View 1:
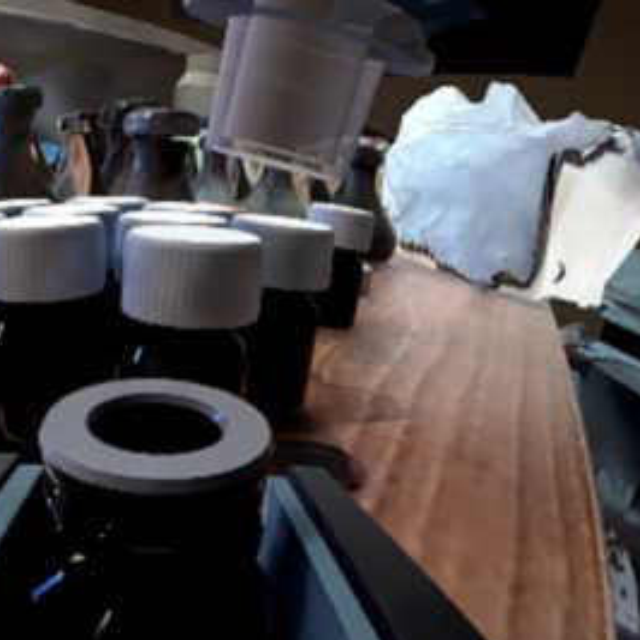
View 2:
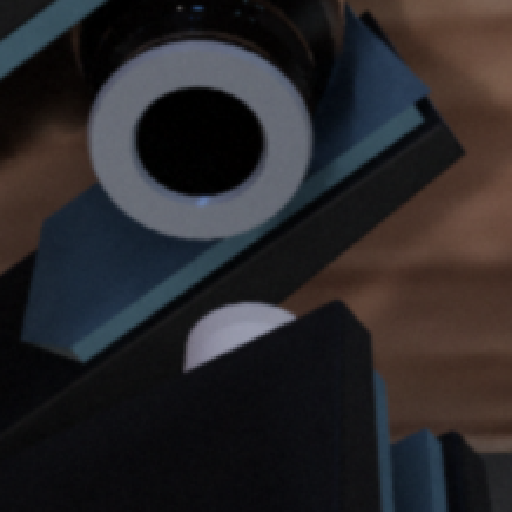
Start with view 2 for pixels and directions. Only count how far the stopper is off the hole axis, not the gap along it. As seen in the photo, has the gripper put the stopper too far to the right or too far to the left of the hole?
It has put it too far to the right.

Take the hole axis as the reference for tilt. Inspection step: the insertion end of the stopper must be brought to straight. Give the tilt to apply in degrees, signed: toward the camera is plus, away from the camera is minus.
-9°

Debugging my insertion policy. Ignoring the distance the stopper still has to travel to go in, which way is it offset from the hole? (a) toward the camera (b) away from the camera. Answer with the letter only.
b

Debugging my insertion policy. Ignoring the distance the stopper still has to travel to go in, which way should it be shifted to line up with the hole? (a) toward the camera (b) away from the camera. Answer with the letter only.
a

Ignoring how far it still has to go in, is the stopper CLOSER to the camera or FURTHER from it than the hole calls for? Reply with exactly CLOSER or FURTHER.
FURTHER
